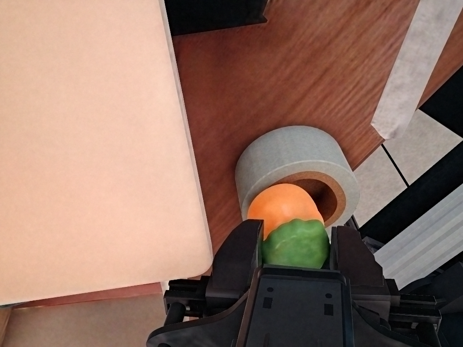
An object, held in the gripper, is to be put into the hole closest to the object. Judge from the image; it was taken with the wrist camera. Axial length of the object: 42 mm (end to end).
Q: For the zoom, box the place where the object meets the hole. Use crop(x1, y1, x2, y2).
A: crop(180, 167, 360, 347)
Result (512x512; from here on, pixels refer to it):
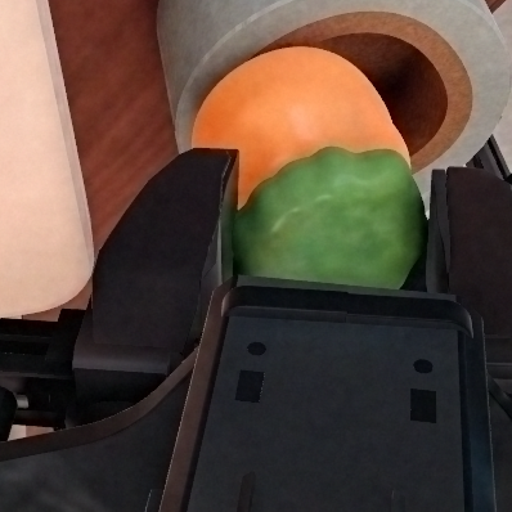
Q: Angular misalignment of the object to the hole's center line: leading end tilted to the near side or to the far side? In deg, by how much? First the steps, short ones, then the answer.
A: If it were straight, the object would be seen about 48° from end-on
It's seen about 28° from end-on
Its rear end leans 48 - 28 = 20° to the near side, so its leading end points to the far side
Answer: Far side, 20°
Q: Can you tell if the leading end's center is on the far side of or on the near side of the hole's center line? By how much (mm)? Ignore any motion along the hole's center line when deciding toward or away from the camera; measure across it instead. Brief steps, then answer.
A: Leading end at (294, 140), hole at (344, 114)
Gap along the axis ≈ 8.3 mm
Pushed straight in, it lands at (285, 109)
Its miss has a component of 21.3 px to the near side
Scale that way ≈ 3.5 px/mm
Offset = 21.3 / 3.5 = 6.1 mm
Answer: Near side, 6.1 mm
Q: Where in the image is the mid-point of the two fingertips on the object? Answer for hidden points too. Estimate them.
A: (330, 225)
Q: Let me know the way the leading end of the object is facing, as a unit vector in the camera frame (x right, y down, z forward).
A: [-0.04, -0.34, 0.94]
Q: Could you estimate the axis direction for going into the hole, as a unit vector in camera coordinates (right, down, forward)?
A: [-0.11, -0.65, 0.75]
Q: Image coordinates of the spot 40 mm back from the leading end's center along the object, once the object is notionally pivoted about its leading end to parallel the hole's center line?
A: (344, 317)
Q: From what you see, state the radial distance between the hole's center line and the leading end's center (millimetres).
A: 12.4 mm
